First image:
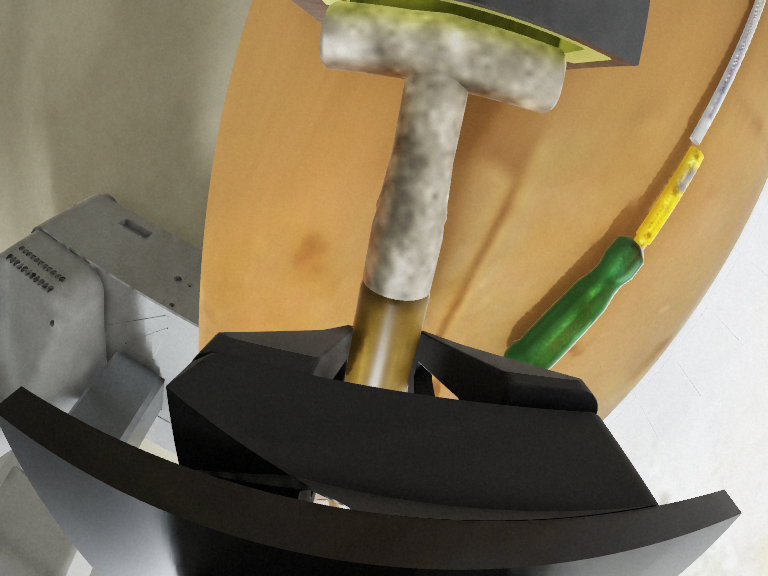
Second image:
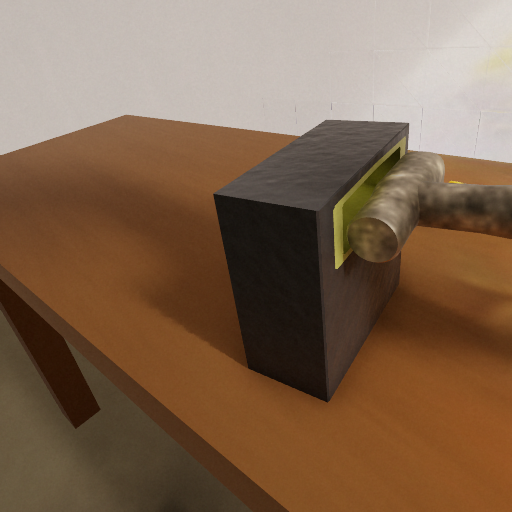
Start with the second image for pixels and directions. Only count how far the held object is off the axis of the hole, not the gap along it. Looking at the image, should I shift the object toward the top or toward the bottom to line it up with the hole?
Shift it toward the top of the image.

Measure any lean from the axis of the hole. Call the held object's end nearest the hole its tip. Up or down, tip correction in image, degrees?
Up 3°

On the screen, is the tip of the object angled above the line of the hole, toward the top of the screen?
No

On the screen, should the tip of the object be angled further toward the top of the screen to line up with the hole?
Yes

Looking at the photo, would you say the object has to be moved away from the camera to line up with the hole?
Yes
